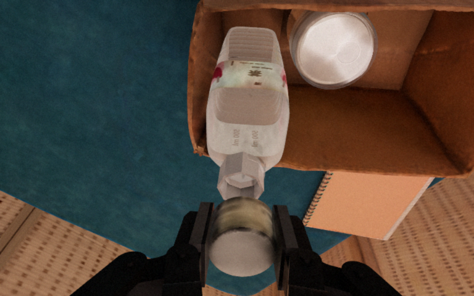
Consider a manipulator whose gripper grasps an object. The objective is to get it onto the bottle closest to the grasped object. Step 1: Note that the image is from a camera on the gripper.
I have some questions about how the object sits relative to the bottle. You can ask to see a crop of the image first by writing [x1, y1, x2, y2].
[170, 136, 330, 296]
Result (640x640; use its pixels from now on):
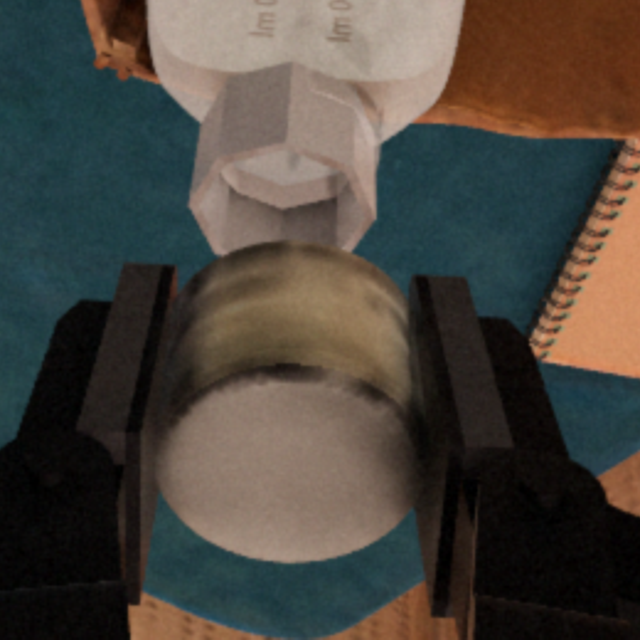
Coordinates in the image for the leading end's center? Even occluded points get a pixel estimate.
[291, 343]
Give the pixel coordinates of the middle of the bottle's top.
[282, 211]
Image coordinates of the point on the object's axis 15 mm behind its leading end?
[290, 430]
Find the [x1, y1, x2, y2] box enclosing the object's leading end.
[164, 239, 418, 438]
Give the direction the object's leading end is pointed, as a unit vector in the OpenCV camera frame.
[0.02, -0.46, 0.89]
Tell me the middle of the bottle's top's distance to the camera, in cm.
17.7 cm
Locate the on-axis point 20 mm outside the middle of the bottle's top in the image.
[275, 322]
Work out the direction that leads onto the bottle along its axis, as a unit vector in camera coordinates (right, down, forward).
[0.05, -0.60, 0.80]
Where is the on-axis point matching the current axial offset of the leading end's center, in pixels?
[274, 339]
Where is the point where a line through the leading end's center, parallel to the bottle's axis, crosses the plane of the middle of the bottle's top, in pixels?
[297, 215]
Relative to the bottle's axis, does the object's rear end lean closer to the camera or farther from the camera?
Closer
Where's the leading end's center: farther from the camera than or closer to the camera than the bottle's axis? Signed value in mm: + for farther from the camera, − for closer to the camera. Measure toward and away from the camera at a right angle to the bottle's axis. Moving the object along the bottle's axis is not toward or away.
+0.5
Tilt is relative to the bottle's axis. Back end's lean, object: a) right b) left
a
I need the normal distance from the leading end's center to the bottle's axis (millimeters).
2.2
